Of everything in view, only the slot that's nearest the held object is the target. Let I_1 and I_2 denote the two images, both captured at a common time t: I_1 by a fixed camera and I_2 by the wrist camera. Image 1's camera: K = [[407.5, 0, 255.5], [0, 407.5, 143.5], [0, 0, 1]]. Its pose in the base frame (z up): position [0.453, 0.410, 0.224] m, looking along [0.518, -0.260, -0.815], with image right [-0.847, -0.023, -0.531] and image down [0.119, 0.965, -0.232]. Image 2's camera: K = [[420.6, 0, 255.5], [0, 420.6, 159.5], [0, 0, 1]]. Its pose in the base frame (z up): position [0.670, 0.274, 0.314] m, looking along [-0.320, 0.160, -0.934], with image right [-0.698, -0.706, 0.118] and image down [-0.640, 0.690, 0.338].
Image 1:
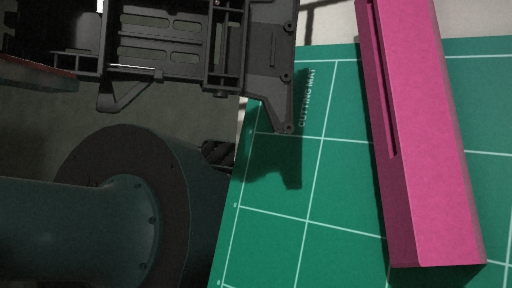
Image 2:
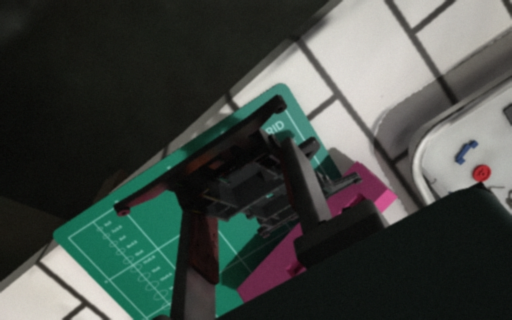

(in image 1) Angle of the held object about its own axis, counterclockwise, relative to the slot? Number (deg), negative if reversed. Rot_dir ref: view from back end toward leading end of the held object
-15
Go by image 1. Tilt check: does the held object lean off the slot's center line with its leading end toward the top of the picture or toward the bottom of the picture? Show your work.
Leading end at (297, 53)
50 mm back along its center line: (193, 41)
If it were straight, that would be at (193, 57)
The difference has a component of 15.5 px toward the top of the picture
At about 2.19 px/mm, that's 15.5 / 2.19 = 7.1 mm
Its back end leans asin(7.1 / 50) = 8° that way, so its leading end points toward the bottom of the picture
So: Down
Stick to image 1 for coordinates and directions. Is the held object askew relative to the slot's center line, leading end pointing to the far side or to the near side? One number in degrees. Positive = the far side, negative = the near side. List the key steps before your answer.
If it were straight, the held object would be seen about 82° from end-on
It's seen about 76° from end-on
Its back end leans 82 - 76 = 6° to the near side, so its leading end points to the far side
So: 6
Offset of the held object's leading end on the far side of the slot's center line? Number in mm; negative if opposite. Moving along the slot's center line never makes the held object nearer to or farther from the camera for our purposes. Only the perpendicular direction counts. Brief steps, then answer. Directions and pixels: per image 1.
Image 1: leading end at (297, 53), slot at (380, 71)
Image 2: leading end at (310, 207), slot at (325, 235)
Let g be the gap along the axis, d the offset away from image 1's camera, and s the offset downward in image 1
s ≈ -9.6 mm
In image 1 it looks 38.1 mm out along the axis: 0.95 g + 0.32 d + 0.01 s = 38.1
In image 2 it looks -14.6 mm across the axis (down is positive): -0.82 d + 0.58 s = -14.6
Solving: g = 36.5 mm, d = 11.0 mm
So: 11.0
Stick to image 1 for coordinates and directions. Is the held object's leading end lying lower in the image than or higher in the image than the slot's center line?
Higher
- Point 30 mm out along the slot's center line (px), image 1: (315, 73)
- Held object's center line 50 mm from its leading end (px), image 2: (283, 193)
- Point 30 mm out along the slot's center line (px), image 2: (306, 228)
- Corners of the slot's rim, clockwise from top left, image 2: (359, 191), (368, 200), (292, 278), (285, 269)
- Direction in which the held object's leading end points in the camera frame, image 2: [0.43, 0.25, 0.87]
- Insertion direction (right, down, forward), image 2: [0.57, 0.31, 0.76]
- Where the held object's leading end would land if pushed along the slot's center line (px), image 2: (333, 217)
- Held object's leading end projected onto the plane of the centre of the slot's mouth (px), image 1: (373, 50)
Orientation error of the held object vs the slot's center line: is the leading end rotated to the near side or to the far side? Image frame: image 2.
Far side
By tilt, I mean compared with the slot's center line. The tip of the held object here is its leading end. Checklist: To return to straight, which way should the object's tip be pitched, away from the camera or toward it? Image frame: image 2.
The tip should be pitched 11° toward the camera.
